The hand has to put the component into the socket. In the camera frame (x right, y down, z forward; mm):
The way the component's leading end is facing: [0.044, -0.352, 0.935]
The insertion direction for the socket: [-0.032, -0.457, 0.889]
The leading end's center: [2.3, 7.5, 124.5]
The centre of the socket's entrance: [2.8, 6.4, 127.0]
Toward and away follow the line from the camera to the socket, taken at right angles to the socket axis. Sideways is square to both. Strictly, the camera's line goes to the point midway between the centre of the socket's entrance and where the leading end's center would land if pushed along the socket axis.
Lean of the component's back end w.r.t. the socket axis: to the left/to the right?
left
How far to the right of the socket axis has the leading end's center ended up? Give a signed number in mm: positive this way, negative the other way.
-1
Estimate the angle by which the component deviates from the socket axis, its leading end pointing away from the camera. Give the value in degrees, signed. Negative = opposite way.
7
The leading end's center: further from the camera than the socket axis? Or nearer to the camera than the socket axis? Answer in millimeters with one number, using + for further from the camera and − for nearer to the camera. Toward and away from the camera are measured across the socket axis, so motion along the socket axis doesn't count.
0
